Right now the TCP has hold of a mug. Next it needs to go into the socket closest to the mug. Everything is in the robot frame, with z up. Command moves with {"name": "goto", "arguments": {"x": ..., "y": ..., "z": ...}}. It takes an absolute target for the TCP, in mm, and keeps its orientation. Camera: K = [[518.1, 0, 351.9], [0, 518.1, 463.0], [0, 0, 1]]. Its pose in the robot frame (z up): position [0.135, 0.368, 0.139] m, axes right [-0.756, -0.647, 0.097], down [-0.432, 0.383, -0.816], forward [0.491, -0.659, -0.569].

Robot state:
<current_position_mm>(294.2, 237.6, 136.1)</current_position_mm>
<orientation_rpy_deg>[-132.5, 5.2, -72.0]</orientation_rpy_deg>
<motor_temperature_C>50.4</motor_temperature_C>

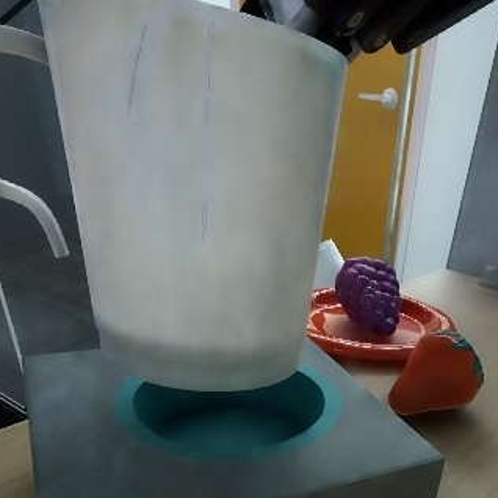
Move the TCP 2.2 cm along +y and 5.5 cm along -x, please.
{"name": "goto", "arguments": {"x": 239.2, "y": 259.6, "z": 136.1}}
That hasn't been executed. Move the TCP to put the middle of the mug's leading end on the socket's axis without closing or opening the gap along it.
{"name": "goto", "arguments": {"x": 292.0, "y": 229.0, "z": 136.1}}
